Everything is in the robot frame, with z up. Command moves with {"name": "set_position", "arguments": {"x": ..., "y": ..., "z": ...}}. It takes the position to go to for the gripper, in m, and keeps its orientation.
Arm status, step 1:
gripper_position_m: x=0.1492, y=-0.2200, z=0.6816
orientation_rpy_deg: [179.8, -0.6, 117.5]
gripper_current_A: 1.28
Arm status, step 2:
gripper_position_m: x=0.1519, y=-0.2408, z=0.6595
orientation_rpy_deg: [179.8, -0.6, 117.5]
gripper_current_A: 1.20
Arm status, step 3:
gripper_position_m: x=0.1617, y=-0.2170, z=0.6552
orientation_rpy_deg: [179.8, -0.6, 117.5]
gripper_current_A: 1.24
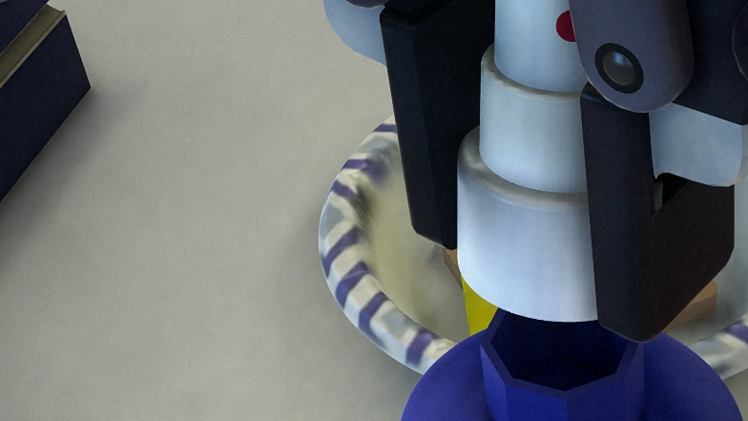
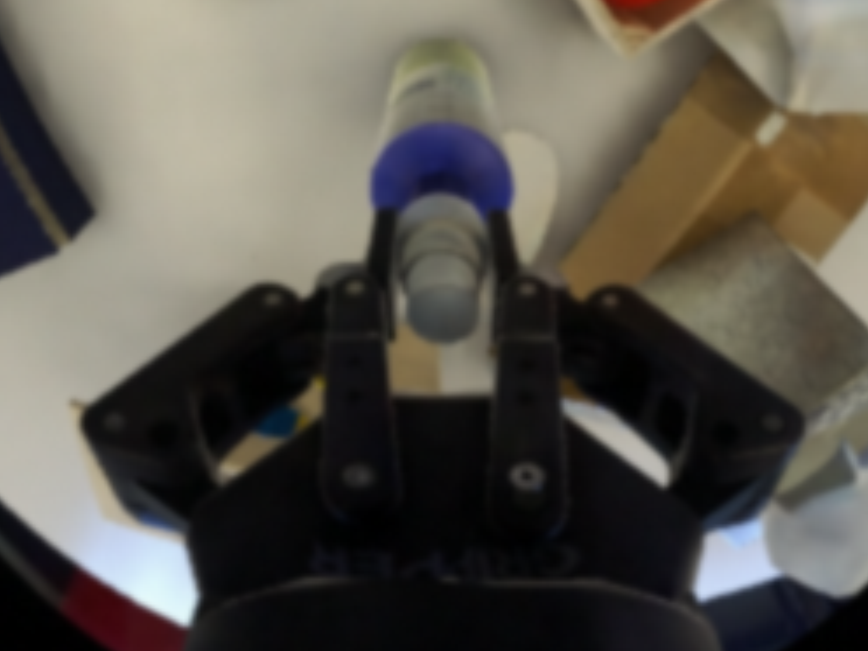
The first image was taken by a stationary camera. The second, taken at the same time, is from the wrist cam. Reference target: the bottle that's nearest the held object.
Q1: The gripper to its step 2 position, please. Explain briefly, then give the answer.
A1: Now at x=0.1617, y=-0.2170, z=0.6552
Move by x=-0.0098, y=-0.0238, z=0.0043
x: 0.1617 - 0.0098 = 0.1519
y: -0.2170 - 0.0238 = -0.2408
z: 0.6552 + 0.0043 = 0.6595
Answer: {"name": "set_position", "arguments": {"x": 0.1519, "y": -0.2408, "z": 0.6595}}
